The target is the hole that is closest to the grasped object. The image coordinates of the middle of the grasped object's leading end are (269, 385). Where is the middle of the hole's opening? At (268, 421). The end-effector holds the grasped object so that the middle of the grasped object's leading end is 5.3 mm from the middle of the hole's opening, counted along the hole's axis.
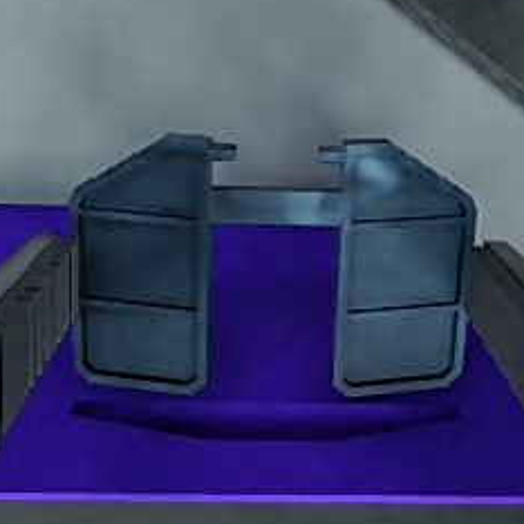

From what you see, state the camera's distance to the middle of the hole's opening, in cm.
16.6 cm
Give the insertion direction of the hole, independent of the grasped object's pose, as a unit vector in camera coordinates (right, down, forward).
[-0.05, 0.90, 0.44]
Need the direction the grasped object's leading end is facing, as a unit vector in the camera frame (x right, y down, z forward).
[-0.04, 0.96, 0.27]
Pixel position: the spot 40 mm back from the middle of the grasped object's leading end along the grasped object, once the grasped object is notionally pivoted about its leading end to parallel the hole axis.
(277, 176)
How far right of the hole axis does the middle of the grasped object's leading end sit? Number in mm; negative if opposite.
-0.1
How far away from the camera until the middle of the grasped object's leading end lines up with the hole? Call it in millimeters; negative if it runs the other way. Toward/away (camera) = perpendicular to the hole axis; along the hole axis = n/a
-2.5
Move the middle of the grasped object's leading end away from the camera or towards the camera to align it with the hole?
Towards
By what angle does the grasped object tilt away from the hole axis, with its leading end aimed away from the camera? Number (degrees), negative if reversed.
-10
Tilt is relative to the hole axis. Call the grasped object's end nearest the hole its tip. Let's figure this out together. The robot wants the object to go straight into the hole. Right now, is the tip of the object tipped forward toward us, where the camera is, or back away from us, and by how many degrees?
Forward toward us, 10 degrees.
